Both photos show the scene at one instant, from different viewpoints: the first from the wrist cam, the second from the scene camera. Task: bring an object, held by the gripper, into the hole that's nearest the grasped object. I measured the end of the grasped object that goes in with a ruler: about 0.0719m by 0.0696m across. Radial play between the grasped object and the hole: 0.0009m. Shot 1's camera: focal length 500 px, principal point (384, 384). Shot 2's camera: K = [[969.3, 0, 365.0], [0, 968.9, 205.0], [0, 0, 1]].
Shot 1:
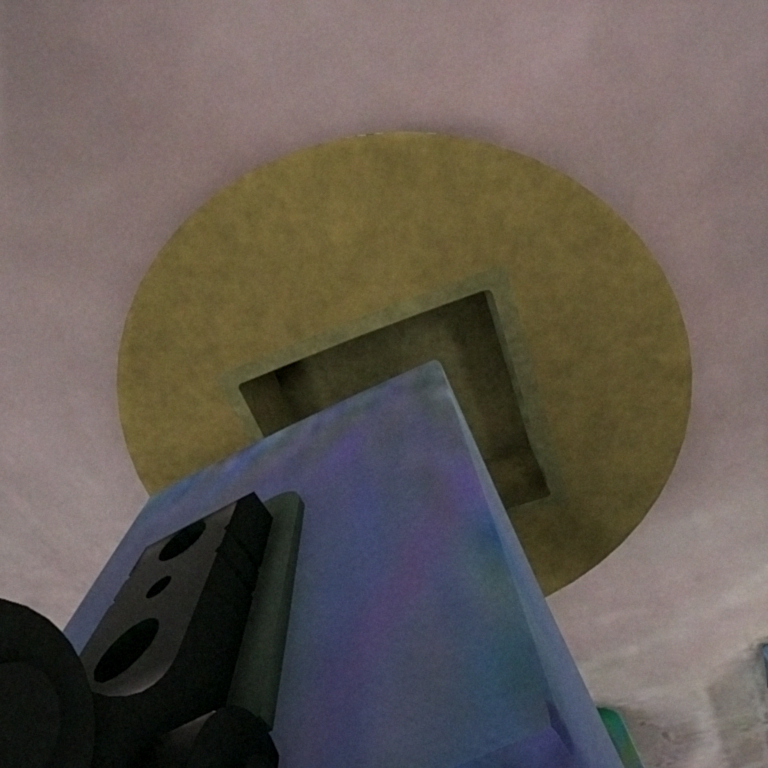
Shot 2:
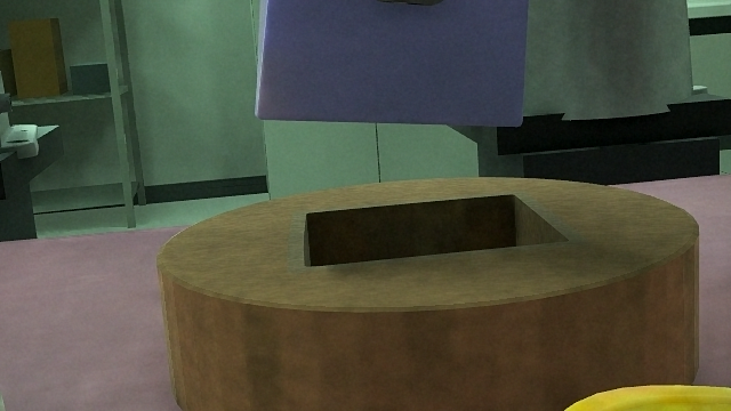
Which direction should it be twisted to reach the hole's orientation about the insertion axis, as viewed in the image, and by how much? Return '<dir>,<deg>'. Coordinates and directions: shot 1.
clockwise,3.8
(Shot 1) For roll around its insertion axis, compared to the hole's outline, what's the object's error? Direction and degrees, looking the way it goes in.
Counterclockwise 3.8°
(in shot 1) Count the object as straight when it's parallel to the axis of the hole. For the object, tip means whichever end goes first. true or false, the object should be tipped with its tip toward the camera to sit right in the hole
true
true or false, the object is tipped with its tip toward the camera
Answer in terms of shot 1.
false
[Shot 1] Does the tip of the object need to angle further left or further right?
Further right
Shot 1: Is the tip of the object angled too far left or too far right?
Too far left
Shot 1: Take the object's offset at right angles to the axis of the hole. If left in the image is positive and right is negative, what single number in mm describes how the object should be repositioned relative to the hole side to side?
-10.7 mm
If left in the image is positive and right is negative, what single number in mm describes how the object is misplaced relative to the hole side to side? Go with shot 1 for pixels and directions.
+10.7 mm
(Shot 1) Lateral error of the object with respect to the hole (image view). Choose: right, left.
Left
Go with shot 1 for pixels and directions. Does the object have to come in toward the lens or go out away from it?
in
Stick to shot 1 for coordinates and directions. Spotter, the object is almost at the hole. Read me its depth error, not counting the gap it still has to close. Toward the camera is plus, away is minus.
-6.6 mm
